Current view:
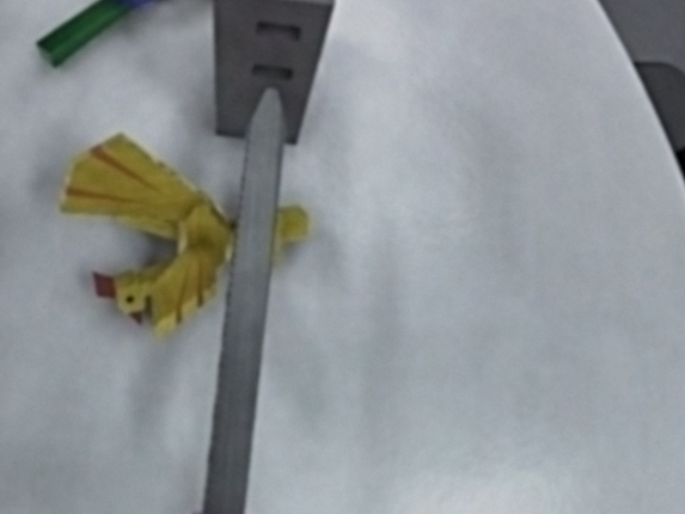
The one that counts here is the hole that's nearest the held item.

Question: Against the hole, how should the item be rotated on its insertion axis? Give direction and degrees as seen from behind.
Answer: Anticlockwise 5°
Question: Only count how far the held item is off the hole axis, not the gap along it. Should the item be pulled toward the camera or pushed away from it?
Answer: pulled
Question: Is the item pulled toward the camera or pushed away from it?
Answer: pushed
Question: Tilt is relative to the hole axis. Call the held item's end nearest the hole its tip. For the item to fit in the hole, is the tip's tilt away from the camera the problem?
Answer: Yes
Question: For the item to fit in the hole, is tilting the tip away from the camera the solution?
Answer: No
